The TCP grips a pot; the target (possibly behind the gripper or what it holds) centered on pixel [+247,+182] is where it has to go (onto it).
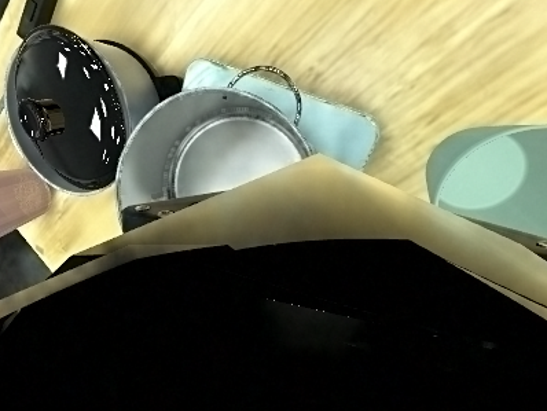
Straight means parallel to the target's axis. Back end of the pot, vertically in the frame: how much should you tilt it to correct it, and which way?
9°, down
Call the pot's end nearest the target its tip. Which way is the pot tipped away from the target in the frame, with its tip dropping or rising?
dropping
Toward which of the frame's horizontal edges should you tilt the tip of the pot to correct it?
Toward the top edge
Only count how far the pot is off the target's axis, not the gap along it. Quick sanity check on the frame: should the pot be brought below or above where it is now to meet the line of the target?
Below
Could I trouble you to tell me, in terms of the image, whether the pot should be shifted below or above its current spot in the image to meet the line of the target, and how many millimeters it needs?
Below, 2 mm
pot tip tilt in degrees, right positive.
-5
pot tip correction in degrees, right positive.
5
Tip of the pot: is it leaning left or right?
Left.
